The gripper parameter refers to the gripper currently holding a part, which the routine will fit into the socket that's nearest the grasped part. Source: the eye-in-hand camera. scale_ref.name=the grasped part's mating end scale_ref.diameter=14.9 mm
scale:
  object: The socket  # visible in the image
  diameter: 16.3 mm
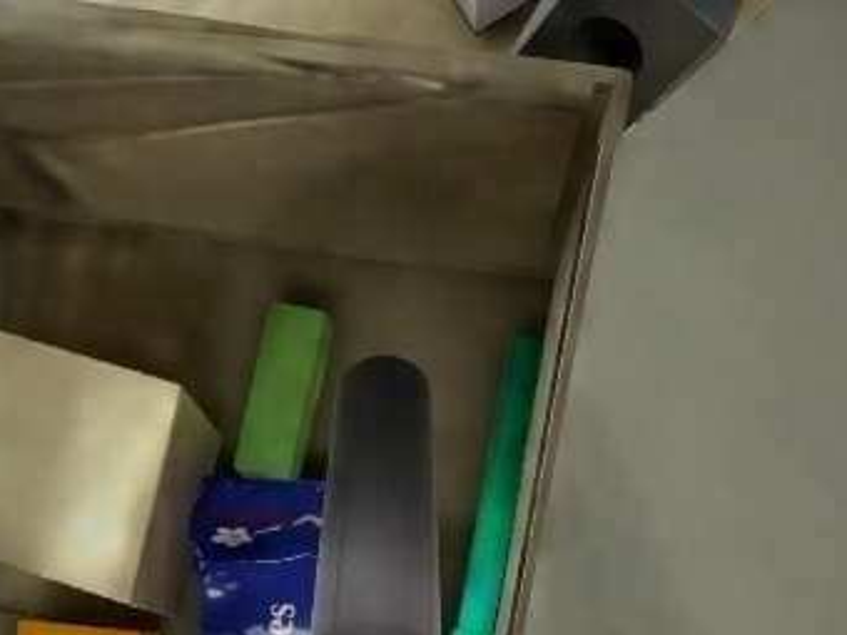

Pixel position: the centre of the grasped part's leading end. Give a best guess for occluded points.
[384, 397]
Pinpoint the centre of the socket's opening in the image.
[602, 56]
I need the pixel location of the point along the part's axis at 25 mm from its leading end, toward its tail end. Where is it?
[380, 484]
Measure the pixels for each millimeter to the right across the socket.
5.0
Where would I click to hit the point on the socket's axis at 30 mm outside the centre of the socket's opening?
[547, 153]
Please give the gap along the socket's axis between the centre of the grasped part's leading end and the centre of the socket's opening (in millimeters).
100.2
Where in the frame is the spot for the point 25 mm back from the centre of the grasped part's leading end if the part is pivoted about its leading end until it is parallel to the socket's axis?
[312, 522]
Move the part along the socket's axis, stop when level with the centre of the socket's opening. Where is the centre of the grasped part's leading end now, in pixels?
[603, 13]
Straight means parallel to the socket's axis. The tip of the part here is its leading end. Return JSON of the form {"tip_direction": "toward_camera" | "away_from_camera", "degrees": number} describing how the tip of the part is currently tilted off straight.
{"tip_direction": "away_from_camera", "degrees": 31}
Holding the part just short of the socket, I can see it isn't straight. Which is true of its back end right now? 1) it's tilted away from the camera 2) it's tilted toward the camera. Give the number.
2
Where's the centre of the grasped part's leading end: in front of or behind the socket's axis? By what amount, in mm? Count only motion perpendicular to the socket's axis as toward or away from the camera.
8.0 mm in front
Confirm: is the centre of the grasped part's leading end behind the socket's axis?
No
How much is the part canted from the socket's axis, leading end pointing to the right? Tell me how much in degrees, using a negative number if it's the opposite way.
-13
